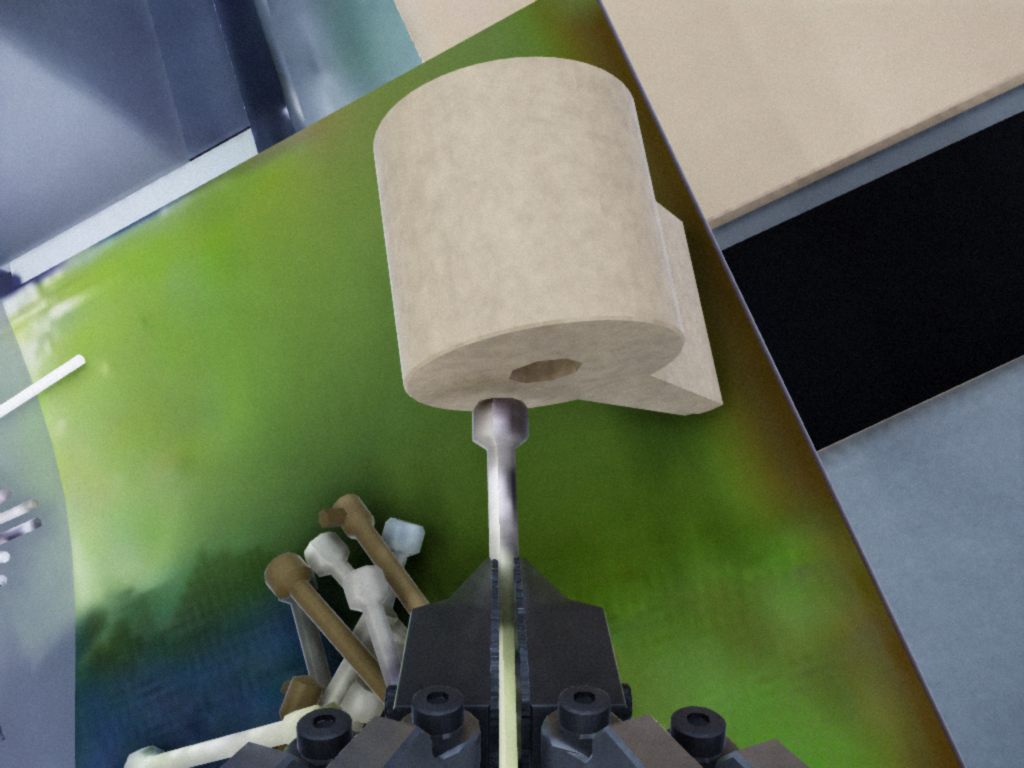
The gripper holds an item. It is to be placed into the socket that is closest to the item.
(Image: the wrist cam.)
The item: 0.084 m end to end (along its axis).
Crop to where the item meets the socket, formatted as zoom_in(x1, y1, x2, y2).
zoom_in(350, 300, 650, 600)
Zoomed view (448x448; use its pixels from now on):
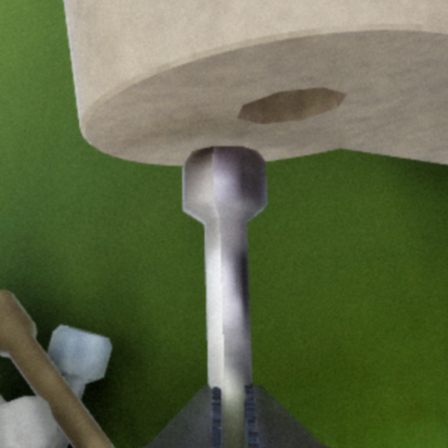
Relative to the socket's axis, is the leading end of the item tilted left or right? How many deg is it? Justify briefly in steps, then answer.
Leading end at [223, 154]
30 mm back along its center line: [230, 389]
If it were straight, that would be at [259, 386]
The difference has a component of 29.1 px left
At about 8.08 px/mm, that's 29.1 / 8.08 = 3.6 mm
Its tail end leans asin(3.6 / 30) = 7° that way, so its leading end points right
Final answer: Right, 7°
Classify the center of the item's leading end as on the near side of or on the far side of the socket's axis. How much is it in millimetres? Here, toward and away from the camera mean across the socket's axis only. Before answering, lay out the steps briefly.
Leading end at [223, 154], socket at [291, 106]
Gap along the axis ≈ 5.6 mm
Pushed straight in, it lands at [216, 113]
Its miss has a component of 5.4 px to the near side
Scale that way ≈ 2.15 px/mm
Offset = 5.4 / 2.15 = 2.5 mm
Final answer: Near side, 2.5 mm
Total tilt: 7°
